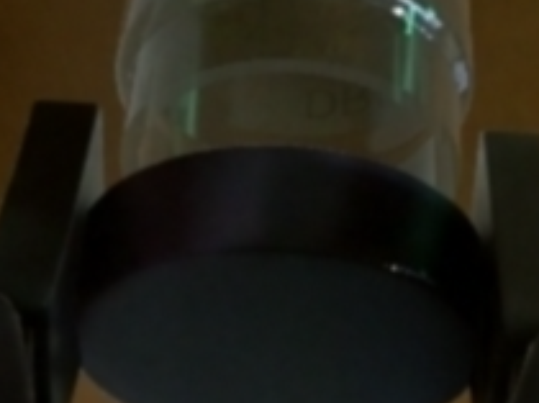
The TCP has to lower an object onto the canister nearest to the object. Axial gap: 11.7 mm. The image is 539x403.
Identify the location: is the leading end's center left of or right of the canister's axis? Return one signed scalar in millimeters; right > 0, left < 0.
-0.4

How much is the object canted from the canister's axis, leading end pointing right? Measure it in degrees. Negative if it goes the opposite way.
+0.4

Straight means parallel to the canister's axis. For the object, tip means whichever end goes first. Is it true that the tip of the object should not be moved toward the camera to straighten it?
Yes

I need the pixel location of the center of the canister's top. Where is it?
(291, 171)

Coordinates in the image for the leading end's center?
(282, 259)

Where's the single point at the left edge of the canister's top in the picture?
(118, 162)

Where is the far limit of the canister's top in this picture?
(286, 267)

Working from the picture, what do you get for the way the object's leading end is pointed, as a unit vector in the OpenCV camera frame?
[0.01, -0.84, 0.55]

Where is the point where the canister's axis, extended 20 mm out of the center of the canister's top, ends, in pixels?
(283, 321)

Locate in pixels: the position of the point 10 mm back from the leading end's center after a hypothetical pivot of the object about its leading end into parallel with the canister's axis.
(278, 337)

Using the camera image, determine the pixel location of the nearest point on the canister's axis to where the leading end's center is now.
(287, 256)

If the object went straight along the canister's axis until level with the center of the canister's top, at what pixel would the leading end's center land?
(287, 174)
